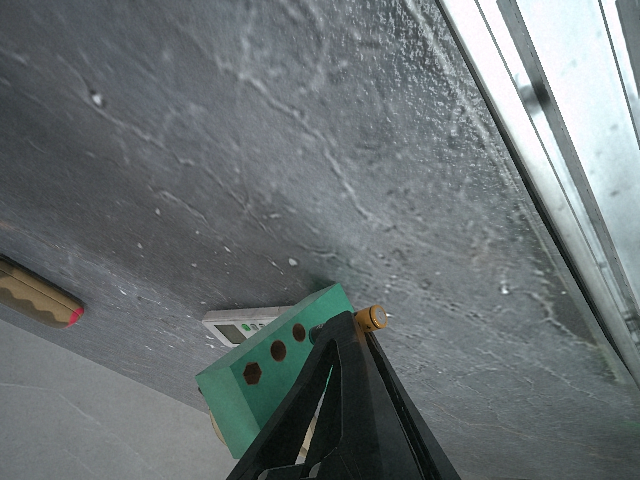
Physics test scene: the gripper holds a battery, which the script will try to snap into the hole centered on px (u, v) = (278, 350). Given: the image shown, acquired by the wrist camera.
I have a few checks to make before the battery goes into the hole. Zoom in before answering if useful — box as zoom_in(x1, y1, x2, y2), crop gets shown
zoom_in(250, 290, 350, 390)
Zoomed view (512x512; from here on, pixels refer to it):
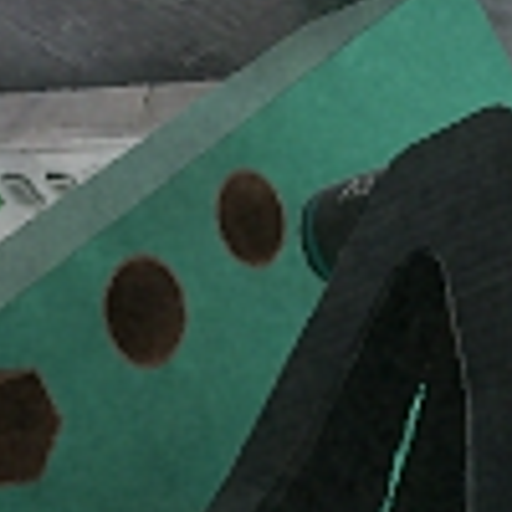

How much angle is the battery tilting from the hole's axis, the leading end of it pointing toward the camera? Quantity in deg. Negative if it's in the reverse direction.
-5

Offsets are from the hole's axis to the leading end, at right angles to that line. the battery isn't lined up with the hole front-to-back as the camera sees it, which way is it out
back, away from the camera

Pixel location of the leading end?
(332, 238)

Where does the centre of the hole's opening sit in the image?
(146, 310)

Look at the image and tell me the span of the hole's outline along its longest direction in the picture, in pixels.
106 px

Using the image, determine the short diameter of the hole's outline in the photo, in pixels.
77 px

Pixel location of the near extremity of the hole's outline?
(107, 321)

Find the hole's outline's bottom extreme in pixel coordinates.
(157, 362)

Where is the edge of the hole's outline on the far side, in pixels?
(182, 299)

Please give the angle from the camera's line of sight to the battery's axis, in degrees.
43 degrees

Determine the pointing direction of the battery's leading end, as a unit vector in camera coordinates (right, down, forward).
[-0.67, 0.43, 0.61]

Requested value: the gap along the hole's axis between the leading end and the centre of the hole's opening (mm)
22.8 mm

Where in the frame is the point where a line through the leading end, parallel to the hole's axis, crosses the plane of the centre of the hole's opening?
(188, 281)
